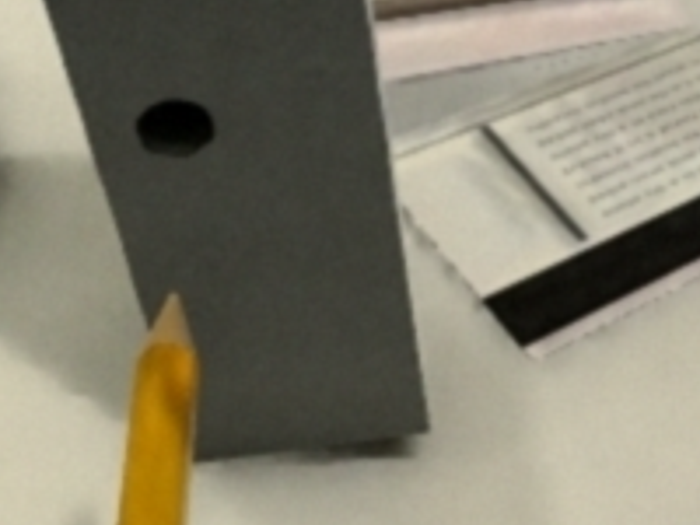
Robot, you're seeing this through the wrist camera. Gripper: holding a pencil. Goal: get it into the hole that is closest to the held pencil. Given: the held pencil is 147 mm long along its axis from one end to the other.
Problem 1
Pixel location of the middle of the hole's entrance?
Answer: (175, 129)
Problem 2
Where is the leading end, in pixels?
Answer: (174, 295)
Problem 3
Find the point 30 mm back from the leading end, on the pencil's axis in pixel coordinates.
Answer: (159, 457)
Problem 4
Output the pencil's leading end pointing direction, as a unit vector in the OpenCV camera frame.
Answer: [0.01, -0.62, 0.79]
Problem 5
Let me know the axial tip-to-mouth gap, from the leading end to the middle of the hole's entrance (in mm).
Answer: 27.1 mm
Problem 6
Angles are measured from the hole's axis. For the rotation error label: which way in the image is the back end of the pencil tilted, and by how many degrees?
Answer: Left, 4°
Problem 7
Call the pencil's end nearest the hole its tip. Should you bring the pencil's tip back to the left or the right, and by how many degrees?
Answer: The left, 4°
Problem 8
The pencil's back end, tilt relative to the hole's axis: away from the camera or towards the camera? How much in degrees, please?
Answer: Towards, 12°
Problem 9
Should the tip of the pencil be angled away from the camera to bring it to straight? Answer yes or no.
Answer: no
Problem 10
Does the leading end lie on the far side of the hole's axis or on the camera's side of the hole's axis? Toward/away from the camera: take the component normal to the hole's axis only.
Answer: Far side
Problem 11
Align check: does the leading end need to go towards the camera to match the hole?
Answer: Yes
